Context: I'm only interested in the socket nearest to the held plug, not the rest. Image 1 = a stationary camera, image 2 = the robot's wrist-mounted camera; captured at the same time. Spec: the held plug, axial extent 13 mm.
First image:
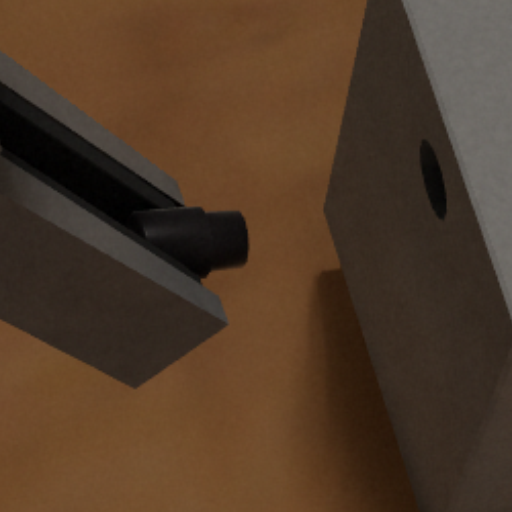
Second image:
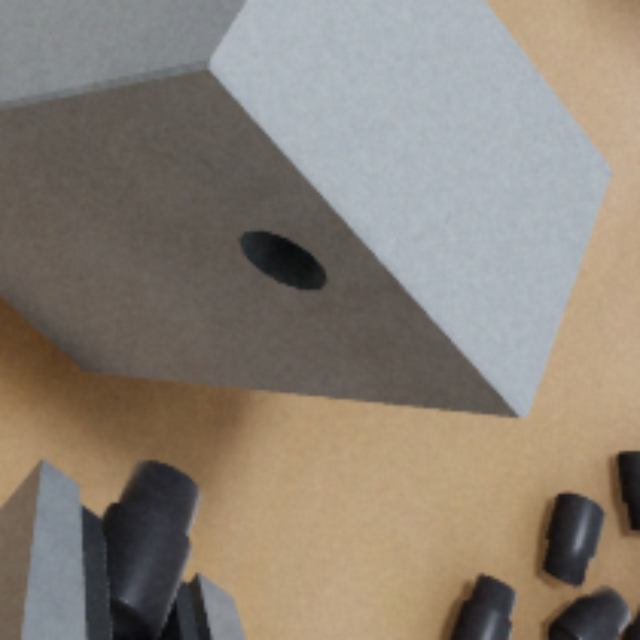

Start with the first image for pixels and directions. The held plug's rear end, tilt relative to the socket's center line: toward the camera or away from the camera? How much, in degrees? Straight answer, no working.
toward, 10.0°
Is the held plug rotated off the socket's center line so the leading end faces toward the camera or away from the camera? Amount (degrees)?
away, 10.0°
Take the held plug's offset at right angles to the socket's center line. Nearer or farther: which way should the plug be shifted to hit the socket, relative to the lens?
Nearer
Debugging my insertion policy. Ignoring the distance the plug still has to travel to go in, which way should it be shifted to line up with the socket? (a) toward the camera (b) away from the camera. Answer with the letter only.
a
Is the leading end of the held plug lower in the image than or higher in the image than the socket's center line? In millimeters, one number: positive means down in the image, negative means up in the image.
1.5
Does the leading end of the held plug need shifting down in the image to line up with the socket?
no
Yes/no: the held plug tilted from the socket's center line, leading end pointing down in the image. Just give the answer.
yes
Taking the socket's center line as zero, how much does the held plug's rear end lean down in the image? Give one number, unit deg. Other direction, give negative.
-7.7
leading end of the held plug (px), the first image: (239, 238)
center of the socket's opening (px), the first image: (433, 179)
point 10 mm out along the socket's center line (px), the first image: (348, 199)
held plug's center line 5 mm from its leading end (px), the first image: (196, 242)
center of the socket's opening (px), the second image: (282, 261)
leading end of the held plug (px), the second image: (167, 483)
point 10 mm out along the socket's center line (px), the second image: (237, 349)
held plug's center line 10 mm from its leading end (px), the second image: (121, 593)
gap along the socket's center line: 23.0 mm
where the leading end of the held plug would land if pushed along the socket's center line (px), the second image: (278, 267)
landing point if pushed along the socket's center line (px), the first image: (434, 193)
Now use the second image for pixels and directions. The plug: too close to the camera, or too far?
Too far
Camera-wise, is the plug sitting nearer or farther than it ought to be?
farther
